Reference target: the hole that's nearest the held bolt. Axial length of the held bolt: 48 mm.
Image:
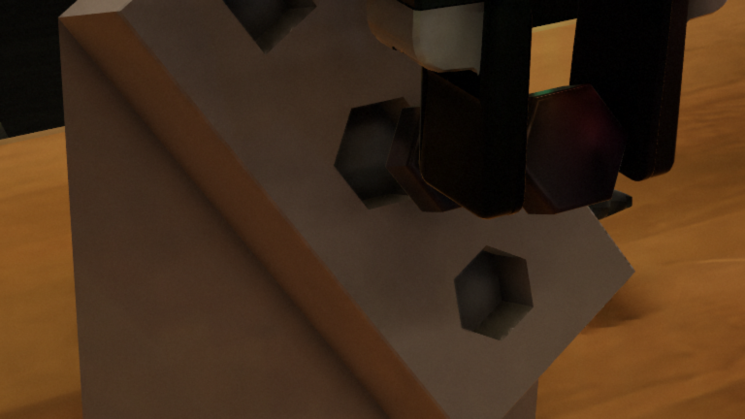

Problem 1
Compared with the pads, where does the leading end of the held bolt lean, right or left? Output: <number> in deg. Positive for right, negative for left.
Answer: 2
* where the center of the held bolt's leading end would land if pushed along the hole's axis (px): (388, 150)

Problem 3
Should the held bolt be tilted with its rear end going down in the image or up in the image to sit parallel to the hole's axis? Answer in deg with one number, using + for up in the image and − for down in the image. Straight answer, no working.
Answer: -3

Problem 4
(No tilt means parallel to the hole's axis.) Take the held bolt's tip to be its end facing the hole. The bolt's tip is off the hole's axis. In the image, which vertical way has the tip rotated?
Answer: Down
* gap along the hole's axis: 18.2 mm
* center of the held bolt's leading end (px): (434, 154)

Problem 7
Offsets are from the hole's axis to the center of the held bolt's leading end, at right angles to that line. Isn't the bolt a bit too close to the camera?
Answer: No

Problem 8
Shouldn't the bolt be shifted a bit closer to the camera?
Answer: Yes
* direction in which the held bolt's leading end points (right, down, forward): [-0.45, -0.01, 0.89]
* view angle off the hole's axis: 28 deg

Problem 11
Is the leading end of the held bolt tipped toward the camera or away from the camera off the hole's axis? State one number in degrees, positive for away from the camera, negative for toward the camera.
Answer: 1
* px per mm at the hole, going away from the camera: 4.5
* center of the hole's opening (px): (385, 153)
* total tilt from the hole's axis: 3 deg
